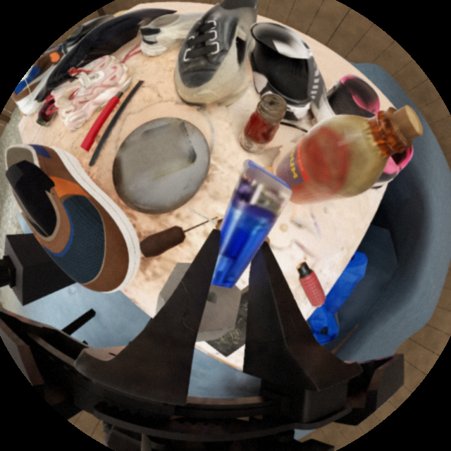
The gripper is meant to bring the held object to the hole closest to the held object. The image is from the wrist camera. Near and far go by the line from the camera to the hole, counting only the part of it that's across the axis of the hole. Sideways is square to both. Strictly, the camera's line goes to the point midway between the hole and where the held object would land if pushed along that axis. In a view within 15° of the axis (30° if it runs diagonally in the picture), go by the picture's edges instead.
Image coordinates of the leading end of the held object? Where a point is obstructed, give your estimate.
(217, 281)
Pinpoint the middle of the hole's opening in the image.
(204, 293)
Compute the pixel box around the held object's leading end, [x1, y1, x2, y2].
[203, 274, 232, 289]
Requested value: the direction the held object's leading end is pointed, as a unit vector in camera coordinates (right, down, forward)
[-0.29, 0.74, 0.61]
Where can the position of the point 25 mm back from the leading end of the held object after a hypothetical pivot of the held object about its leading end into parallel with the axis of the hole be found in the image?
(232, 259)
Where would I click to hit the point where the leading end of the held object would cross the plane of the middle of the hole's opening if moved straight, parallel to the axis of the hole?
(207, 296)
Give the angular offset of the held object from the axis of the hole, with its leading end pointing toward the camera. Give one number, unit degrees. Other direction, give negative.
-5
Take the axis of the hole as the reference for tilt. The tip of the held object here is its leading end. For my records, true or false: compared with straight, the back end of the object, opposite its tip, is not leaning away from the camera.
True
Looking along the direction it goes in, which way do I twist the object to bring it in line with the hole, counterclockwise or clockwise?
Twist it 11° clockwise.
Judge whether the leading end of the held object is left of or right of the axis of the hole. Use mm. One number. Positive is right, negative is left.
3.2
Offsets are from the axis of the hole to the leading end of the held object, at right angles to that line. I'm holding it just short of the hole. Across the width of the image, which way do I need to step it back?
To the left.
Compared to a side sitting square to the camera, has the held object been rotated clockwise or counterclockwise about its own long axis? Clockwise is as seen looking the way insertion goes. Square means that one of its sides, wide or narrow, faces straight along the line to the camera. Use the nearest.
counterclockwise
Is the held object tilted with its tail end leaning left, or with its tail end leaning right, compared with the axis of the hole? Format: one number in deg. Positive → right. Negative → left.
-4
